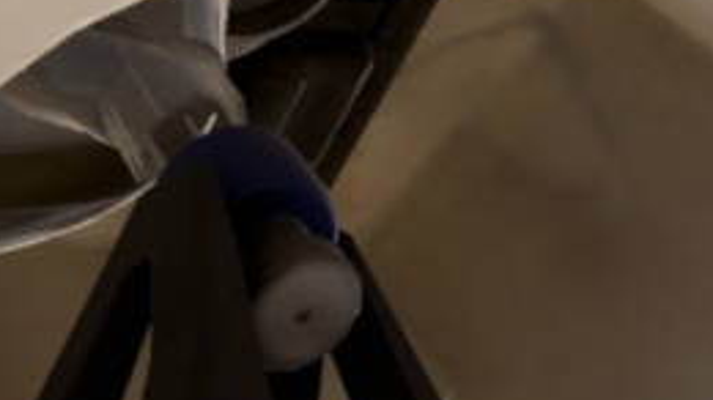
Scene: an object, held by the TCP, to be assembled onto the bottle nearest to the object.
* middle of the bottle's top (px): (191, 141)
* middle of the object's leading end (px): (229, 199)
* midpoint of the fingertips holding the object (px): (247, 210)
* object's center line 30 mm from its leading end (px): (302, 316)
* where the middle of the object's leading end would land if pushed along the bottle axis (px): (207, 165)
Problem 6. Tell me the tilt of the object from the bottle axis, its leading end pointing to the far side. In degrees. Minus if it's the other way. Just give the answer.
20
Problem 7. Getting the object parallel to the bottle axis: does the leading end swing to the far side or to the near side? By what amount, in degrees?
near side, 20°
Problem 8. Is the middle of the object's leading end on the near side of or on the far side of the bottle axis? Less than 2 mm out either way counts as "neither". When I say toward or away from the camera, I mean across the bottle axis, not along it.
far side
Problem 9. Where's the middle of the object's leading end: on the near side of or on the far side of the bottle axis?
far side
